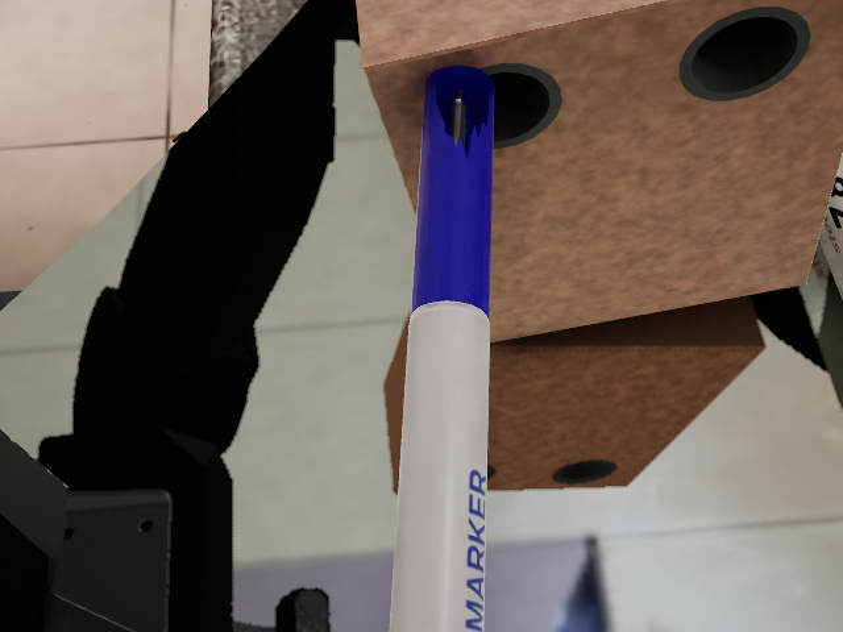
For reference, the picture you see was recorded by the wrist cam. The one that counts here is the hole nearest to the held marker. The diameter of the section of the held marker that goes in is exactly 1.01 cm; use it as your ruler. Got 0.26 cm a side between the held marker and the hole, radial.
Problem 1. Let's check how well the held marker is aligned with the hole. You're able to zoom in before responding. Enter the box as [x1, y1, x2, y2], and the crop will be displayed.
[320, 0, 690, 370]
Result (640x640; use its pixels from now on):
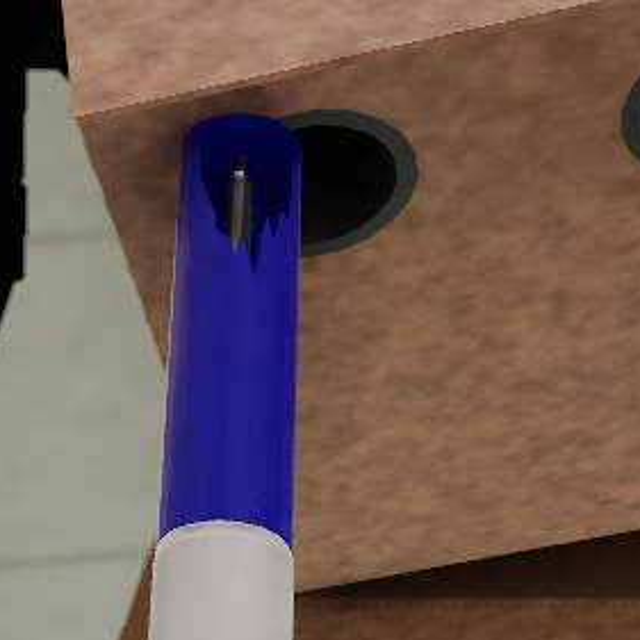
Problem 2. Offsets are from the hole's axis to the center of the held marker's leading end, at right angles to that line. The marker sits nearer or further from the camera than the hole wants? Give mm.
Nearer, 7.3 mm.
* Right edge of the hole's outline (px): (397, 170)
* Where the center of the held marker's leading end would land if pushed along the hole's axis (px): (239, 143)
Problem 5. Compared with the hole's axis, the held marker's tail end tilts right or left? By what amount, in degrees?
Left, 9°
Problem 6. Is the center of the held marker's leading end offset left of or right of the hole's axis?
Left
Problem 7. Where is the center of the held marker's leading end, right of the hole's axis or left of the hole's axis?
Left
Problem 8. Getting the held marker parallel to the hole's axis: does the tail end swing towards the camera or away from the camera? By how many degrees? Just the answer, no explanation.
Towards, 1°
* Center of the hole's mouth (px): (310, 187)
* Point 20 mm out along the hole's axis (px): (344, 371)
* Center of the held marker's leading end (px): (241, 151)
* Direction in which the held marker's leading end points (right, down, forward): [0.05, -0.88, 0.47]
